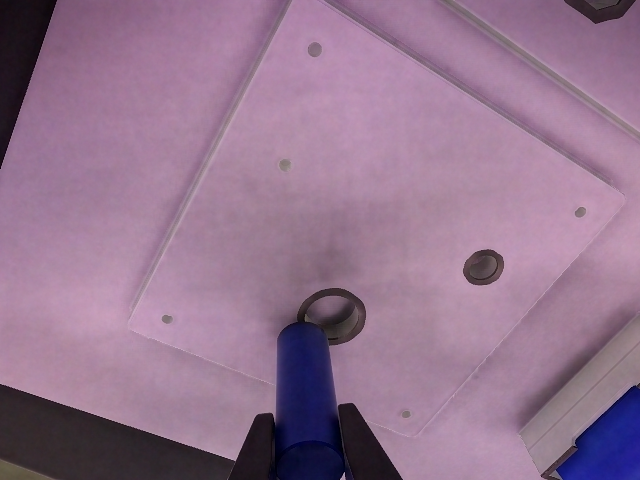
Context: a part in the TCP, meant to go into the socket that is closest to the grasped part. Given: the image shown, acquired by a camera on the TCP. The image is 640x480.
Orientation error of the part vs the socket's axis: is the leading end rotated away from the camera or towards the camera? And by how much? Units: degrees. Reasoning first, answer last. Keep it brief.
Leading end at [302, 342]
30 mm back along its center line: [306, 408]
If it were straight, that would be at [307, 414]
The difference has a component of 6.4 px towards the camera
At about 2.79 px/mm, that's 6.4 / 2.79 = 2.3 mm
Its tail end leans asin(2.3 / 30) = 4° that way, so its leading end points away from the camera
Answer: away, 4°
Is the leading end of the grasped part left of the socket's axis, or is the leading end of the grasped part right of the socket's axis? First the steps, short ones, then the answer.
Leading end at [302, 342], socket at [331, 318]
Gap along the axis ≈ 2.8 mm
Pushed straight in, it lands at [302, 336]
Its miss has a component of 31.6 px left
Scale that way ≈ 3.15 px/mm
Offset = 31.6 / 3.15 = 10.0 mm
Answer: left
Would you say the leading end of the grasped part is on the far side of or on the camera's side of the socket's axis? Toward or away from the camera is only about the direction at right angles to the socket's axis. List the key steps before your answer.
Leading end at [302, 342], socket at [331, 318]
Gap along the axis ≈ 2.8 mm
Pushed straight in, it lands at [302, 336]
Its miss has a component of 14.9 px away from the camera
Scale that way ≈ 2.54 px/mm
Offset = 14.9 / 2.54 = 5.9 mm
Answer: far side
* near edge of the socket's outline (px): [329, 295]
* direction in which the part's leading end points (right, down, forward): [-0.06, -0.39, 0.92]
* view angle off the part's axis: 34°
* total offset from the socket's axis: 11.6 mm
